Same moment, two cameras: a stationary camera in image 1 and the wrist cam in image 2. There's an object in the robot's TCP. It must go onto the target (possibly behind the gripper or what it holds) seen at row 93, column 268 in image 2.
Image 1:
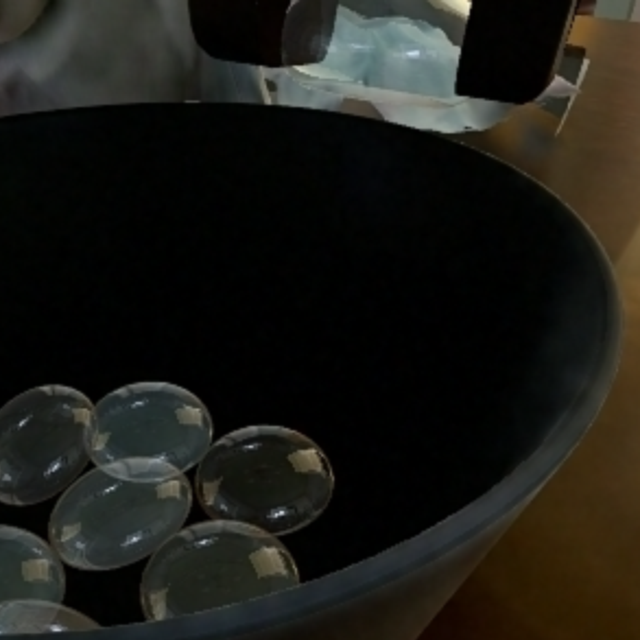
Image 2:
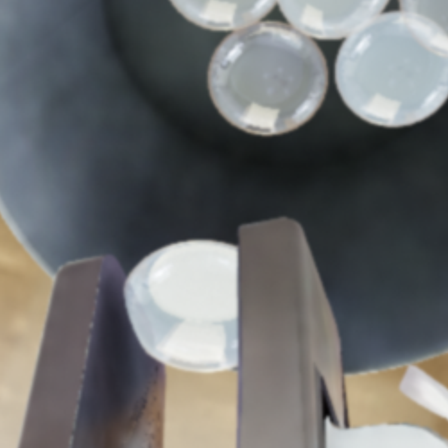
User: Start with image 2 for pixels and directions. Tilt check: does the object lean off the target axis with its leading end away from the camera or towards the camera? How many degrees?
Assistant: 12 degrees towards
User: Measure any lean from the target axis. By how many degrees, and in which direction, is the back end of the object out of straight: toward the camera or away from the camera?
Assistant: 12°, away from the camera
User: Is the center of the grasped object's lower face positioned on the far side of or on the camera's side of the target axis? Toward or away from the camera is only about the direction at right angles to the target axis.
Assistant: far side
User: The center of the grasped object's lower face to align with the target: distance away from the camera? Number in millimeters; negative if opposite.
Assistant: -7
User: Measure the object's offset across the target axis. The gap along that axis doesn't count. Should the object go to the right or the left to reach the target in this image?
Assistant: The right
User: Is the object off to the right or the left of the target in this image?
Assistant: The left
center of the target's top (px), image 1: (263, 448)
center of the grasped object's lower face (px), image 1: (376, 94)
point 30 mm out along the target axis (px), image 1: (257, 221)
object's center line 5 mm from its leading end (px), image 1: (388, 26)
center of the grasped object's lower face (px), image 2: (204, 285)
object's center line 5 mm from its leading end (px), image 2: (202, 317)
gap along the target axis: 41 mm
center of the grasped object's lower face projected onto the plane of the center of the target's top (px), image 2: (214, 134)
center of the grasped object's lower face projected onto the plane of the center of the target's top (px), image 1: (346, 443)
